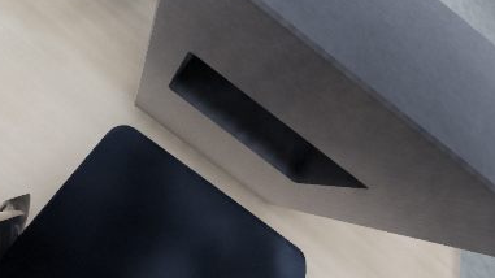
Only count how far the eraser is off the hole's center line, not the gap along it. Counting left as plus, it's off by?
6 mm

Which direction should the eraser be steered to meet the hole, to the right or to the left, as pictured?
It should be steered to the right.

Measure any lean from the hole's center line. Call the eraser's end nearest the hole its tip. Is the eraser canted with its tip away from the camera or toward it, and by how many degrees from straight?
Tip toward the camera, 8°

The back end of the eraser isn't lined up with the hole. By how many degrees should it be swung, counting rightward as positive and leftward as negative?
+2°

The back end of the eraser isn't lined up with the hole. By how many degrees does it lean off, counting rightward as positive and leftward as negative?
-2°

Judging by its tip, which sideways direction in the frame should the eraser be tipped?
Left
